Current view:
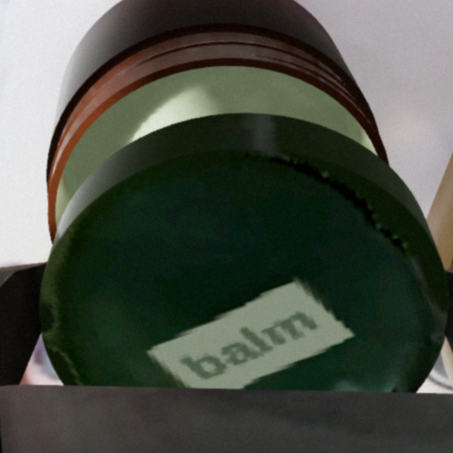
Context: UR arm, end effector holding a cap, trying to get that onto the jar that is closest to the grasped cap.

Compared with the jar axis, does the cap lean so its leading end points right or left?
right
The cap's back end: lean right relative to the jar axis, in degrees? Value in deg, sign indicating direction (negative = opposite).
-5
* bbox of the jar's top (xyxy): [47, 59, 392, 348]
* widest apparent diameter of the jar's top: 345 px
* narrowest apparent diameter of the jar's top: 287 px
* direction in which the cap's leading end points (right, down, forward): [0.01, -0.54, 0.84]
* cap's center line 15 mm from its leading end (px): (243, 330)
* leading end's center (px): (241, 283)
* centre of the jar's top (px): (222, 219)
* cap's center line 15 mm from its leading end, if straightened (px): (250, 330)
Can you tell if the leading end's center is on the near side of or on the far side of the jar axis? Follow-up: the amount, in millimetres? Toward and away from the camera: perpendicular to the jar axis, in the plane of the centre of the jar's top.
far side, 12.7 mm
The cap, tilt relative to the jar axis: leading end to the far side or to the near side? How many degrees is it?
far side, 1 degree
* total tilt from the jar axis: 5 degrees
